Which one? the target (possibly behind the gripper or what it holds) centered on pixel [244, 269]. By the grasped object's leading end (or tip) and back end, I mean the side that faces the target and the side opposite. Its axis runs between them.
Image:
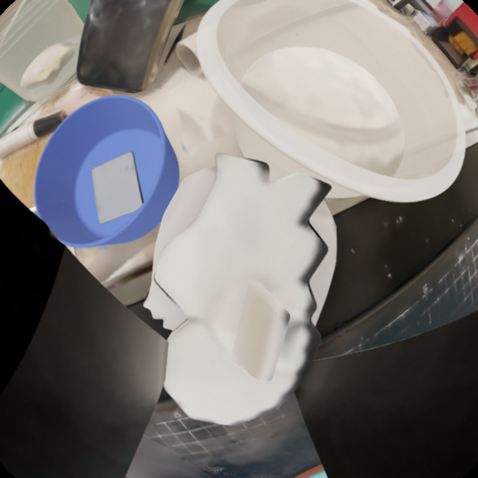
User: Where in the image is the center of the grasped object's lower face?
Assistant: x=240, y=313
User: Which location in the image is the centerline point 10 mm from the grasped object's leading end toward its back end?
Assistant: x=242, y=329
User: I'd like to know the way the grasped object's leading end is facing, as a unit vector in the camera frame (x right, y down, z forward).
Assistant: [-0.04, -0.06, 1.00]
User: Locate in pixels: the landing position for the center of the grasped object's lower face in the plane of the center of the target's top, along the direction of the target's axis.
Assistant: x=238, y=291
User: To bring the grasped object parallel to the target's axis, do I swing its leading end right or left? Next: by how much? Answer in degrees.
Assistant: 1.1° right
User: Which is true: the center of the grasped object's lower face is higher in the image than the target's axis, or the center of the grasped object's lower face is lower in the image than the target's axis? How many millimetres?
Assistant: 9.4 mm lower
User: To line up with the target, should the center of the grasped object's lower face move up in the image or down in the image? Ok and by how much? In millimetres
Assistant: 9.4 mm up
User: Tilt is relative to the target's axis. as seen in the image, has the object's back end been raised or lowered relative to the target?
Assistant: it's been lowered.
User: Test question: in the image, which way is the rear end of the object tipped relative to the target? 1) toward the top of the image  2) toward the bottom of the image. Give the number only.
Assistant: 2
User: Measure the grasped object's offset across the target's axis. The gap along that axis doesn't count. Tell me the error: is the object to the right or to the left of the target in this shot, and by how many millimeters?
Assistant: To the left, 2.4 millimeters
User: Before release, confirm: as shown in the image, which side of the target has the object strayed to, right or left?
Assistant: Left
